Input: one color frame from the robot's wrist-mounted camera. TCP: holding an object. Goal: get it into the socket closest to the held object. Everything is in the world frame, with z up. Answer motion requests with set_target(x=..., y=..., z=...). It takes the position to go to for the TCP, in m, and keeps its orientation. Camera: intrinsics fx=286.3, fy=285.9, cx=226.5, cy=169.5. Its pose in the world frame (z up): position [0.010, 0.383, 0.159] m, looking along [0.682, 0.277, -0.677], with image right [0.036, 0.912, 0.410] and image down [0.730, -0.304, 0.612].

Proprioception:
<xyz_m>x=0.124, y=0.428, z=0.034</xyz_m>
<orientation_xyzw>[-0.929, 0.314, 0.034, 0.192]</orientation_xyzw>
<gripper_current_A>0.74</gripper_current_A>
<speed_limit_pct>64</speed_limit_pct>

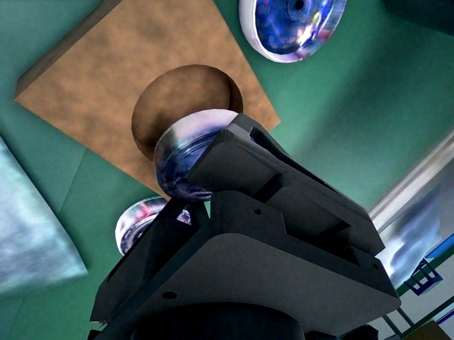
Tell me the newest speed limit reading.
64%
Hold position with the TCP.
set_target(x=0.124, y=0.428, z=0.034)
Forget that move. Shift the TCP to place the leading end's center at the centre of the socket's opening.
set_target(x=0.108, y=0.424, z=0.026)
